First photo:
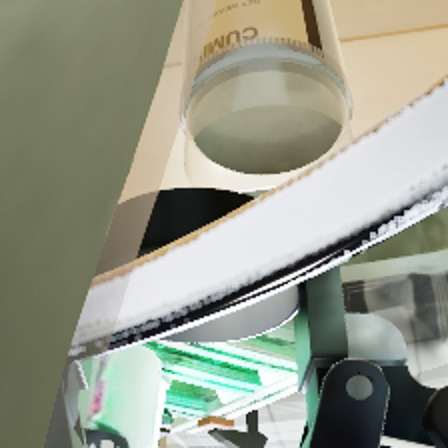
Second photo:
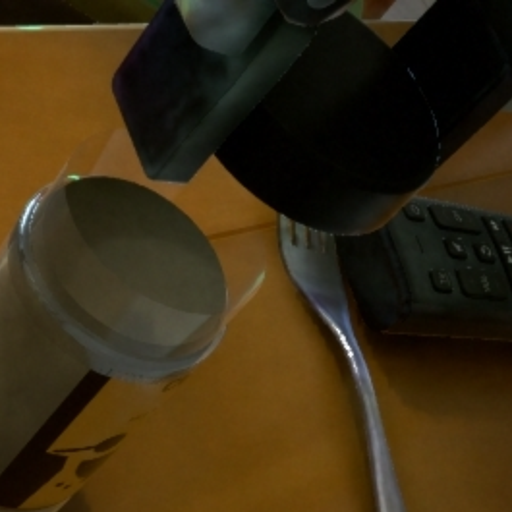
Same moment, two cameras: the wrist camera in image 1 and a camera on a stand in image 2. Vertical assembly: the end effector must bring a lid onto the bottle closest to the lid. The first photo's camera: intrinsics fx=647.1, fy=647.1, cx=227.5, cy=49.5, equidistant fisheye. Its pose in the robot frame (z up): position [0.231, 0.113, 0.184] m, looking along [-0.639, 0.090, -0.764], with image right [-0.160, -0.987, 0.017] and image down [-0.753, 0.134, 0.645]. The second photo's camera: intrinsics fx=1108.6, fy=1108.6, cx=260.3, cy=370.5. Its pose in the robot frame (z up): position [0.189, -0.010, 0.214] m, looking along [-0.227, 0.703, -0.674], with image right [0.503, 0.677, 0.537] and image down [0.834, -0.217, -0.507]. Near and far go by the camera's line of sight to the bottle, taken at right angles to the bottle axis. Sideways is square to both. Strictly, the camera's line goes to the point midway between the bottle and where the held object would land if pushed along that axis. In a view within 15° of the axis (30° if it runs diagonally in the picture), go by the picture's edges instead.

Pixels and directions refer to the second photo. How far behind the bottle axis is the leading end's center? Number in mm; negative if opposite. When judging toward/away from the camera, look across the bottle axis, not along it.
+15.9
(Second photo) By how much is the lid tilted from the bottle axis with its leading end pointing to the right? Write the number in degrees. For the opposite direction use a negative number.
-1
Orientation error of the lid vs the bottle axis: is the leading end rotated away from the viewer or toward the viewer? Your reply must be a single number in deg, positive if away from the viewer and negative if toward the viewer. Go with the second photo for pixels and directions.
0
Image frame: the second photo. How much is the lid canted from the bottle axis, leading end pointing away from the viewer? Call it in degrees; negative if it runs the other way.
0
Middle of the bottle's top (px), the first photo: [267, 127]
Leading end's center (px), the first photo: [197, 250]
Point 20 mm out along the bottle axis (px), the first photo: [272, 193]
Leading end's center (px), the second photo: [294, 128]
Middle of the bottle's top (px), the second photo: [138, 258]
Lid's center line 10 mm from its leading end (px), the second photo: [328, 89]
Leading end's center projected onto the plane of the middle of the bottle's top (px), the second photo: [201, 237]
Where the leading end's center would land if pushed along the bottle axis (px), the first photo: [199, 140]
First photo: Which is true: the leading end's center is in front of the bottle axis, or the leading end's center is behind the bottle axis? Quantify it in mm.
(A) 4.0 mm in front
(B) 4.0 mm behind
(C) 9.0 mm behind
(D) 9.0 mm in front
B
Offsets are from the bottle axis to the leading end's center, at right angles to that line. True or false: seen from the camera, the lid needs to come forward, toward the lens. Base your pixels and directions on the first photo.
True
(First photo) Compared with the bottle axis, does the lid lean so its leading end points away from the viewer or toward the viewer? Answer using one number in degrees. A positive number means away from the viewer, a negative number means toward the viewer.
+1
